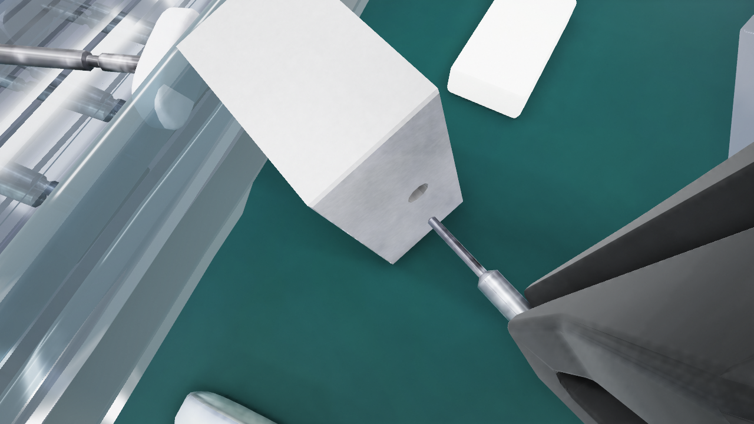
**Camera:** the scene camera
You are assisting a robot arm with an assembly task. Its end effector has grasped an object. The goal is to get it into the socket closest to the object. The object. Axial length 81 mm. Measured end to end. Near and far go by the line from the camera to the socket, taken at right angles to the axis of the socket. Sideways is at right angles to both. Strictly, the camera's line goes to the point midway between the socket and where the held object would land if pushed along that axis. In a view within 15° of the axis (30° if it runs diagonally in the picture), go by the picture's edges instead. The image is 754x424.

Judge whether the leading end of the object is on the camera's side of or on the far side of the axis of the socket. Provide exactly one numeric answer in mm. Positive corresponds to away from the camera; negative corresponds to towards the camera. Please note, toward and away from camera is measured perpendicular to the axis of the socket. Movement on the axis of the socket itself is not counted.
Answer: 0.9
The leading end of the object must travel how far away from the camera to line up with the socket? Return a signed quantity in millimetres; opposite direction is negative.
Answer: -0.9
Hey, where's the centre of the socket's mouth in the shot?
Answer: (418, 192)
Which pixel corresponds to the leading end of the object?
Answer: (430, 218)
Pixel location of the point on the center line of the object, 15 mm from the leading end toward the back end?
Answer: (474, 265)
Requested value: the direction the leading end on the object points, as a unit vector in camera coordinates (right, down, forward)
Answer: [-0.62, -0.69, 0.36]
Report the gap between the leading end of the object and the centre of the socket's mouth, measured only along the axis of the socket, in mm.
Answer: 6.5
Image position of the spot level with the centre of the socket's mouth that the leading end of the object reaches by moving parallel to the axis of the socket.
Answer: (412, 200)
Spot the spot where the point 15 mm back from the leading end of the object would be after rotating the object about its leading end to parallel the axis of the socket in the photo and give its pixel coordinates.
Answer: (474, 265)
